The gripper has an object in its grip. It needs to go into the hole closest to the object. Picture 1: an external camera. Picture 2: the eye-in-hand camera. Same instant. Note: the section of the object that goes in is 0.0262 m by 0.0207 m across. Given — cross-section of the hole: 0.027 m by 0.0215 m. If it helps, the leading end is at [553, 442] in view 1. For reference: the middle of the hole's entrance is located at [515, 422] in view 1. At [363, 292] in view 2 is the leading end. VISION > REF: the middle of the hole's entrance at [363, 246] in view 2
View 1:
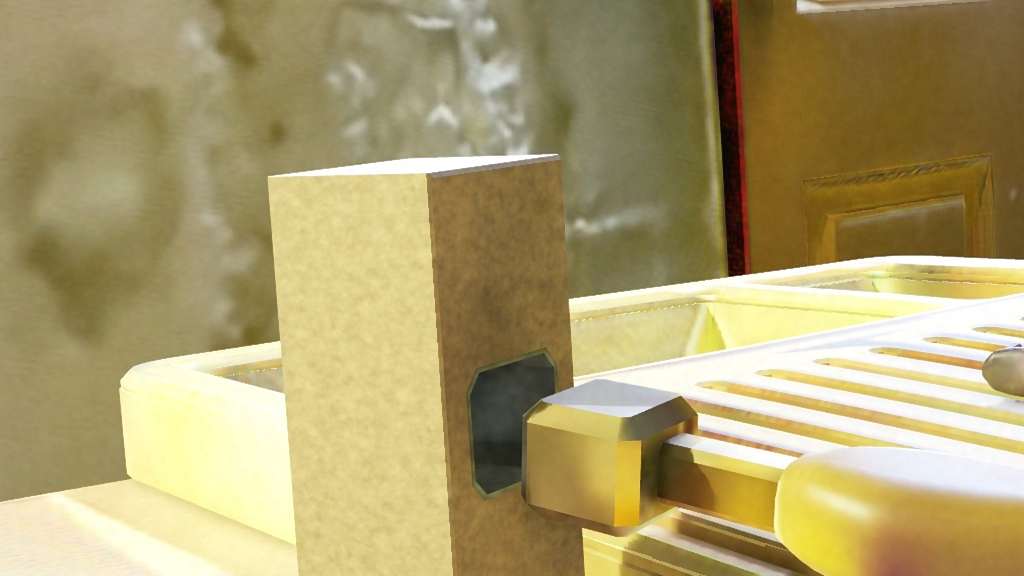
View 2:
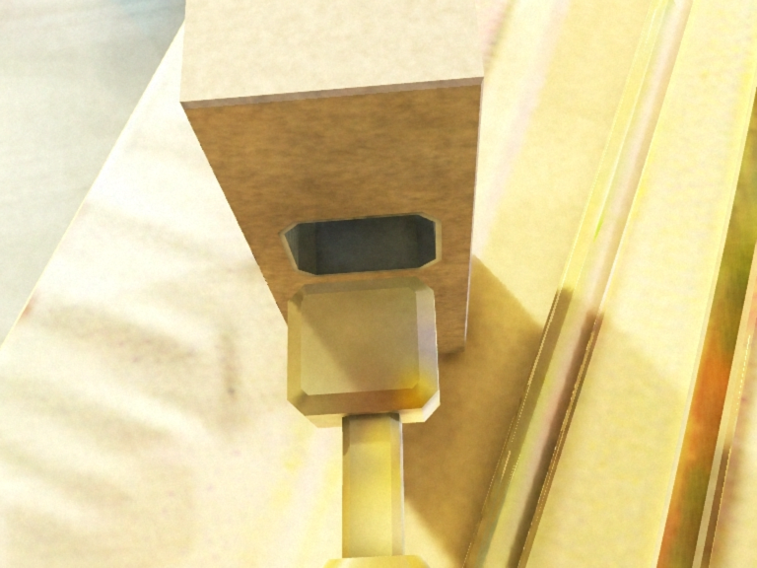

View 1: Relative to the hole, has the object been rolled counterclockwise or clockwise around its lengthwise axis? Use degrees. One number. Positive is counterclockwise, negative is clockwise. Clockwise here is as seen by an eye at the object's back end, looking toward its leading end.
1
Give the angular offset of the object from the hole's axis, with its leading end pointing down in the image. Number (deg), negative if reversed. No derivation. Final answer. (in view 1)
-6
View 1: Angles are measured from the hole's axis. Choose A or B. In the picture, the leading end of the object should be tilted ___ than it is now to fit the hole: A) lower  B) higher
A
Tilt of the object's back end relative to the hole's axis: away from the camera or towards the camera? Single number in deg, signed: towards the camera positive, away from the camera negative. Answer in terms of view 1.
-1
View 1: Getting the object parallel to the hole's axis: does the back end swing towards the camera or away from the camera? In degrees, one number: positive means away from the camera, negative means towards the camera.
-1
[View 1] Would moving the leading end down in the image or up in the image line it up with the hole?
Up
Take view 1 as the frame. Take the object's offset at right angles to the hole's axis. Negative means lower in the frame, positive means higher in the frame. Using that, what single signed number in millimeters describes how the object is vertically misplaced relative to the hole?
-3.1 mm
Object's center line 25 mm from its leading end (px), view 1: [679, 467]
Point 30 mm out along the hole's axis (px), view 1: [665, 432]
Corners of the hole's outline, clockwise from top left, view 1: [468, 375], [552, 350], [559, 465], [476, 499]
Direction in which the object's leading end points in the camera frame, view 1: [-0.83, -0.12, 0.54]
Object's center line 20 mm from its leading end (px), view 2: [368, 399]
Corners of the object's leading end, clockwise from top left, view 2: [294, 282], [424, 272], [427, 301], [310, 309]
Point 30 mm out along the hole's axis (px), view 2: [369, 403]
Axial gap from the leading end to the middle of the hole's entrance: 7.8 mm
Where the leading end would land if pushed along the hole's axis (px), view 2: [362, 254]
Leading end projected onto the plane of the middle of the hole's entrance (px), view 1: [515, 439]
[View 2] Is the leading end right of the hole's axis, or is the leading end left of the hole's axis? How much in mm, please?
0.2 mm left
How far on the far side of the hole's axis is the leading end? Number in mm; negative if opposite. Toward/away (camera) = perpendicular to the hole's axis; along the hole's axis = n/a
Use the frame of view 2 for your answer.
3.1
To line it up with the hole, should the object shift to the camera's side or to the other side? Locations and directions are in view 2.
the camera's side
